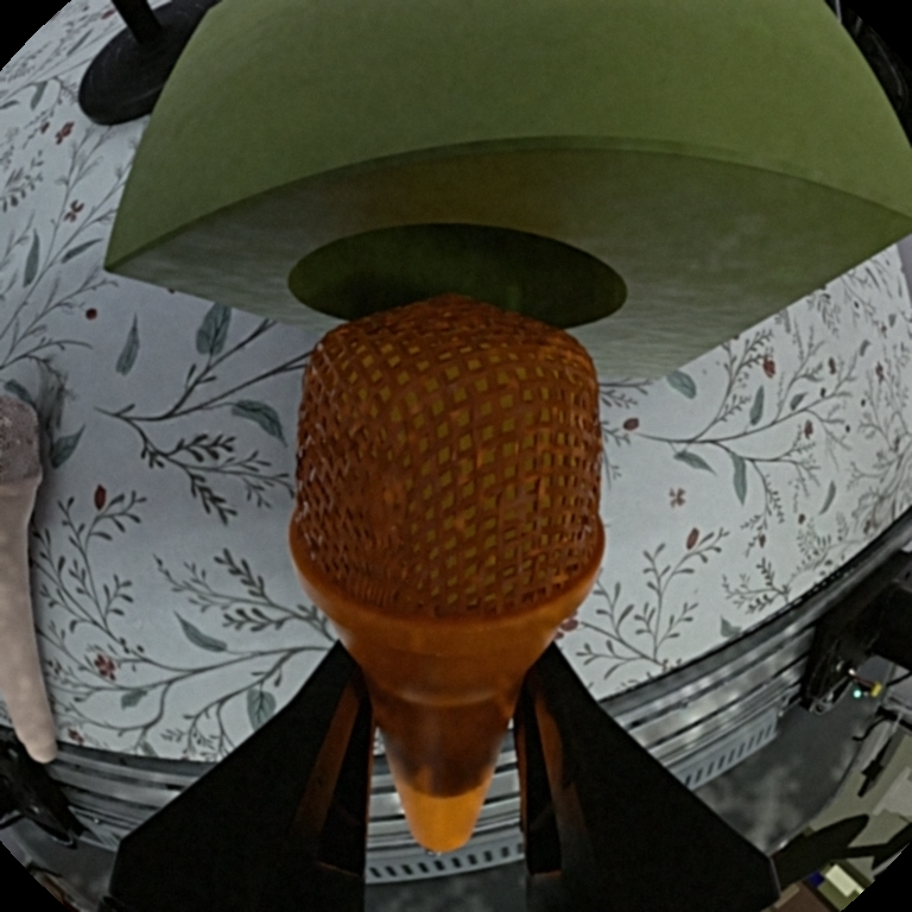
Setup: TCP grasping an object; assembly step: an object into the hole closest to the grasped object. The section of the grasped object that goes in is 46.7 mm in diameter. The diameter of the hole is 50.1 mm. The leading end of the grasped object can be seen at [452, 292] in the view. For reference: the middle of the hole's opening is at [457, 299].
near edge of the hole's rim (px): [461, 223]
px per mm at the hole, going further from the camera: 1.9
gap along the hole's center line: 2 mm
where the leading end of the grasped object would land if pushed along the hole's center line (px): [453, 280]
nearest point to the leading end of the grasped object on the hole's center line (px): [456, 310]
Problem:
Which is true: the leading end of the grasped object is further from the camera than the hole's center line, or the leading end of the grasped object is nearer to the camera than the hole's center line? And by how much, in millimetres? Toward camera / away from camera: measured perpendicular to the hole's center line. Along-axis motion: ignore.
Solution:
nearer, 9 mm
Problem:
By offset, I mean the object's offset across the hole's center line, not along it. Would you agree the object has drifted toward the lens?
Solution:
Yes
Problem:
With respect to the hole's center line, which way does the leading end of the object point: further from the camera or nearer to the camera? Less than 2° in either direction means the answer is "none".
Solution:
nearer
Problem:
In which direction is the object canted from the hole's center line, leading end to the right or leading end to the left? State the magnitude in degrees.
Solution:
left, 1°
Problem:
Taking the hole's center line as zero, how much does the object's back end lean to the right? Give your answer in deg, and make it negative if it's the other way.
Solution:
+1
